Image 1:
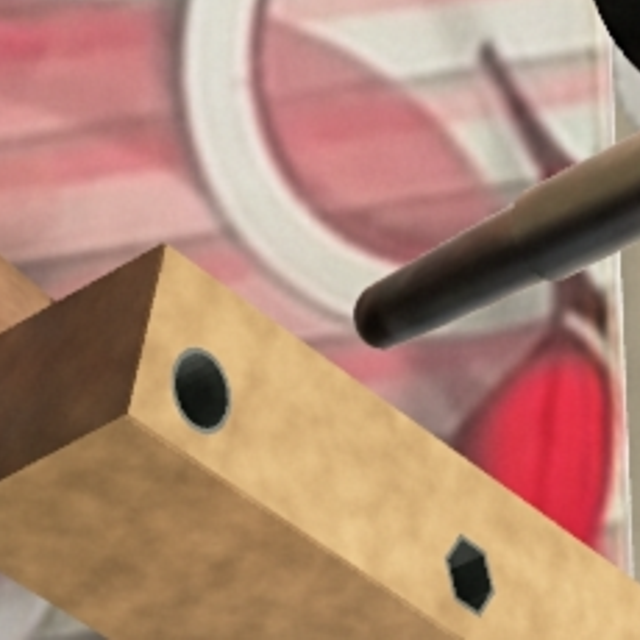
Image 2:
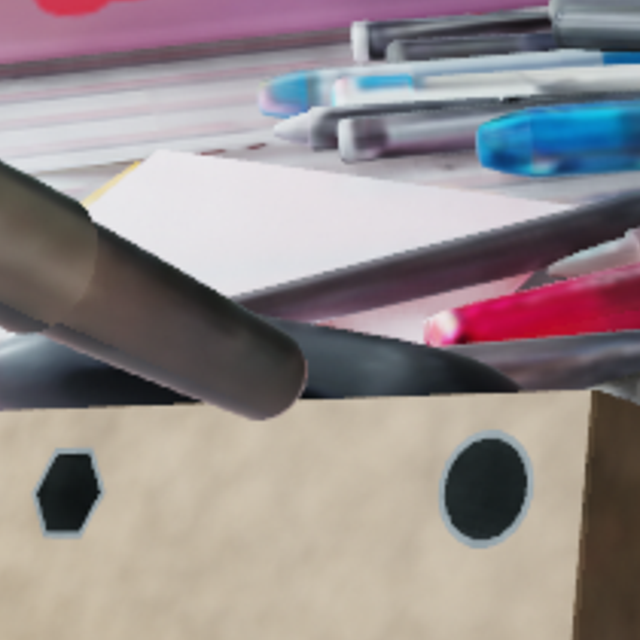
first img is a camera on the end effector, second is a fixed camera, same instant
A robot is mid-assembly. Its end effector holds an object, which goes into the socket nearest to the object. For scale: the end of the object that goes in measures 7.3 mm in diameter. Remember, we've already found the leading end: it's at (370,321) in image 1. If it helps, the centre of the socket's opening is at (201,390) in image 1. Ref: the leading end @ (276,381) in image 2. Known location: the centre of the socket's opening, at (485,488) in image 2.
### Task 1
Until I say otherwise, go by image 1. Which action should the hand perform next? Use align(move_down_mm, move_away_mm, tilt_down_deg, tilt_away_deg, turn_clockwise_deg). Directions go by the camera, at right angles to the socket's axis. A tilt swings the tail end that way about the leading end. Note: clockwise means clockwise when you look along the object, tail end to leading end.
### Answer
align(-1.9, 2.7, -1, 7, 0)
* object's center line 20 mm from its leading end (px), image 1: (503,255)
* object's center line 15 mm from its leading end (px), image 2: (145,316)
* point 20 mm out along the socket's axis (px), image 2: (321,442)
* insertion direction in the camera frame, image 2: [0.60, 0.29, 0.75]
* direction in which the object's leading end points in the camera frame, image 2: [0.53, 0.38, 0.76]
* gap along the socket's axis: 26.1 mm
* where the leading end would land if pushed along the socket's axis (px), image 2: (494,447)
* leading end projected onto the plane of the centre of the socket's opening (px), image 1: (192,415)
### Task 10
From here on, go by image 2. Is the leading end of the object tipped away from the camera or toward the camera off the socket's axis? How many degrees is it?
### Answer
3 degrees away
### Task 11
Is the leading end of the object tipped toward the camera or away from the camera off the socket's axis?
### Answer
away
